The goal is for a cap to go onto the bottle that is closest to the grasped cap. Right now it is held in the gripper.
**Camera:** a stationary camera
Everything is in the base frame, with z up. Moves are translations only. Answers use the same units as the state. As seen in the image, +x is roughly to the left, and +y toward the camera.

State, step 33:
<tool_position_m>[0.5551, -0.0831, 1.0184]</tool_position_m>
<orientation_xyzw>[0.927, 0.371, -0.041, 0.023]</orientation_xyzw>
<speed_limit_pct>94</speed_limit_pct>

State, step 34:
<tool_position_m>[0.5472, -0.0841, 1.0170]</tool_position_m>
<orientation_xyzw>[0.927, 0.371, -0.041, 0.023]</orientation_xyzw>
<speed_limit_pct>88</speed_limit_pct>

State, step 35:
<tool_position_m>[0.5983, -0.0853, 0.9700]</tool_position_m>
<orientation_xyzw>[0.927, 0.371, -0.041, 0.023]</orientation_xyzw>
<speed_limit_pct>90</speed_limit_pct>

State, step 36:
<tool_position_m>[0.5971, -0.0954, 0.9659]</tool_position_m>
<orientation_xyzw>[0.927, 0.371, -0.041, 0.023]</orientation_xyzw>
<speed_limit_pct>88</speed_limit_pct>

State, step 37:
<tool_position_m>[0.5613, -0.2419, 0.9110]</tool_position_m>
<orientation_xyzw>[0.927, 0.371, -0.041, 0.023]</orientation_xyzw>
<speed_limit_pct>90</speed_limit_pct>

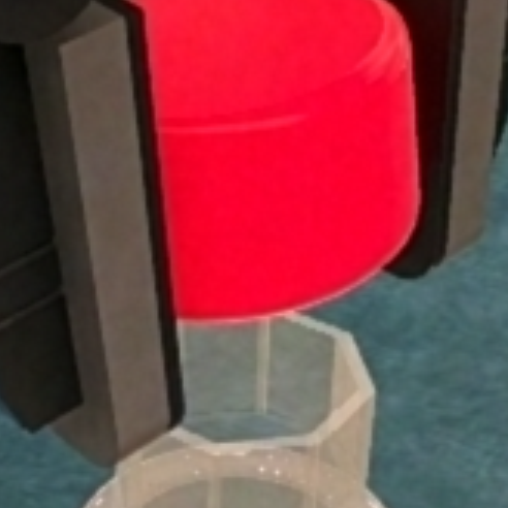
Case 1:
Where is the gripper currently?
[0.5613, -0.2419, 0.9110]
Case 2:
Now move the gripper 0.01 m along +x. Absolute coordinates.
[0.5713, -0.2419, 0.9110]
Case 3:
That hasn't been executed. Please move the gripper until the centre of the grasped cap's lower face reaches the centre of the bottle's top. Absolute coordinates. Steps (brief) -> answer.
Now at [0.5613, -0.2419, 0.9110]
Move by [-0.0002, 0.0001, -0.0144]
x: 0.5613 - 0.0002 = 0.5611
y: -0.2419 + 0.0001 = -0.2418
z: 0.9110 - 0.0144 = 0.8966
=> [0.5611, -0.2418, 0.8966]
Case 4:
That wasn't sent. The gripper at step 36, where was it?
[0.5971, -0.0954, 0.9659]
